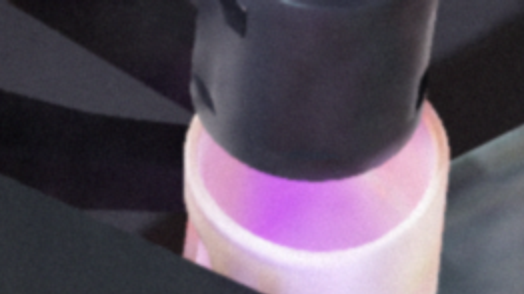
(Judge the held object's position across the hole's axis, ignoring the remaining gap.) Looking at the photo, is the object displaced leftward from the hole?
Yes
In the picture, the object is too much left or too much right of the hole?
Too much left
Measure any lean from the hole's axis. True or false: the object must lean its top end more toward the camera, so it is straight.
True
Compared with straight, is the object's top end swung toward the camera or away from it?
The top end is swung away from the camera.
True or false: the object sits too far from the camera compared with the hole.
True
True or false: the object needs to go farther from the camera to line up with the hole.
False
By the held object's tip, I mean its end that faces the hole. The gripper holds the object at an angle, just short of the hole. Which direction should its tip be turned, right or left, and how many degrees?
Right, 2.3 degrees
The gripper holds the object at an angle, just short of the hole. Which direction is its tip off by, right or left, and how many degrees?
Left, 2.3 degrees
